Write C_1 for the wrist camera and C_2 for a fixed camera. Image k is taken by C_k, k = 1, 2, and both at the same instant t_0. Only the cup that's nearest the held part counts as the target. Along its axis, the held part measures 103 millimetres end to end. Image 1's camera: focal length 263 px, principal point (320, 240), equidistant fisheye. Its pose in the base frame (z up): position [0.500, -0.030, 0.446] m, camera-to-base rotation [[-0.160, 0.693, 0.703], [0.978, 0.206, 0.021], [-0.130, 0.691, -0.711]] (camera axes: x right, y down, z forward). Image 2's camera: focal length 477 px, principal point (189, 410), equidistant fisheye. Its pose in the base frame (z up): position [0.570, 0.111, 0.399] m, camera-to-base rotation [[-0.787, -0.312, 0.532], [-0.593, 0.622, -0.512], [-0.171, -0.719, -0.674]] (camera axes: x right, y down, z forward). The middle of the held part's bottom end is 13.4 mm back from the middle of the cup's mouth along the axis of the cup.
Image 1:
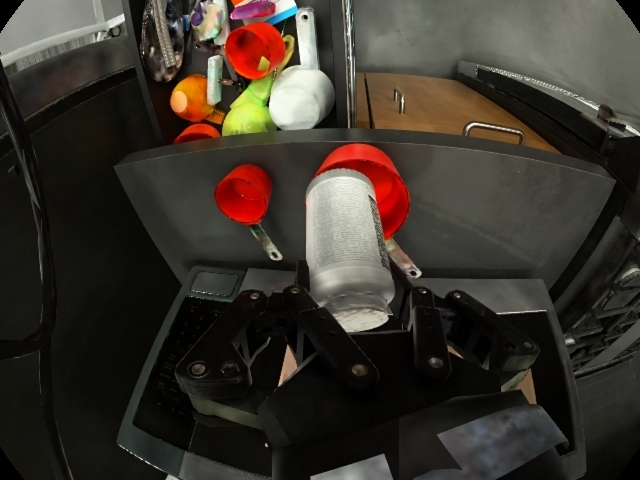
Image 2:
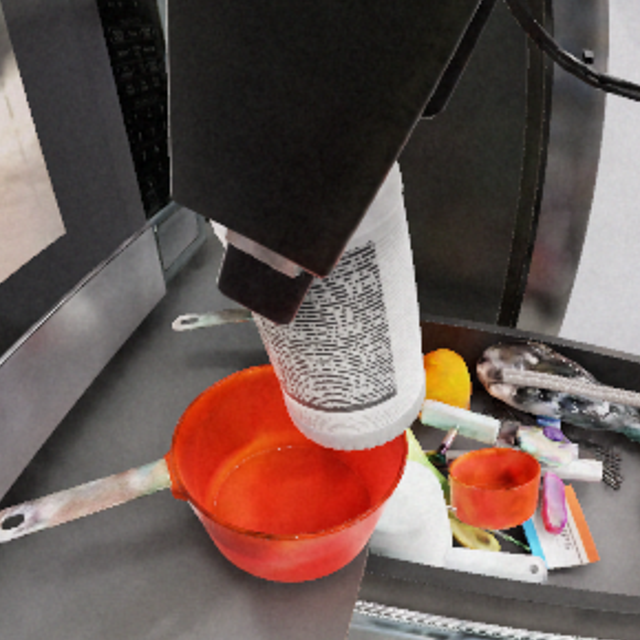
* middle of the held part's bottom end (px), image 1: (340, 192)
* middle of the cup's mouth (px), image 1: (357, 207)
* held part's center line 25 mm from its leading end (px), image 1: (342, 216)
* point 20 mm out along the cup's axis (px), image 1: (356, 222)
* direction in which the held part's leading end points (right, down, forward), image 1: [-0.03, -0.81, 0.59]
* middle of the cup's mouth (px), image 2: (287, 436)
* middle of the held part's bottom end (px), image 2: (357, 397)
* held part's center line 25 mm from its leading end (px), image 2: (346, 349)
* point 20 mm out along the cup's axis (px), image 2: (286, 398)
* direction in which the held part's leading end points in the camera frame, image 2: [0.39, 0.63, 0.67]
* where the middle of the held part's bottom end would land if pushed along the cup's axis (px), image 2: (354, 422)
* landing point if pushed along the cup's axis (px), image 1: (341, 183)
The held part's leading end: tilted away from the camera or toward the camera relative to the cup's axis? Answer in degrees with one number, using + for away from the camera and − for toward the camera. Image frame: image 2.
6
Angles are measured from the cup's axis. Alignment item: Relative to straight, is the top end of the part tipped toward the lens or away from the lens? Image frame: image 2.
The top end is tipped 6° toward the lens.
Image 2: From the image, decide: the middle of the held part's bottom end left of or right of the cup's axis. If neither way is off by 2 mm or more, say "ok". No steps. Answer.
right
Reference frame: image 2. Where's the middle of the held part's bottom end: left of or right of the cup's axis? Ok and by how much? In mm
26 mm right
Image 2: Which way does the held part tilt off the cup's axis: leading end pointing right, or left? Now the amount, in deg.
12 deg right
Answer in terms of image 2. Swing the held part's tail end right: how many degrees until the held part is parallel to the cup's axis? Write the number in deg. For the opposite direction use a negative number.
12
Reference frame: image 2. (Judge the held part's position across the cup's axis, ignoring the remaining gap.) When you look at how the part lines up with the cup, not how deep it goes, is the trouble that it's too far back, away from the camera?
Yes
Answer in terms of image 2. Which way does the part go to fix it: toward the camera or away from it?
Toward the camera, 9 mm.
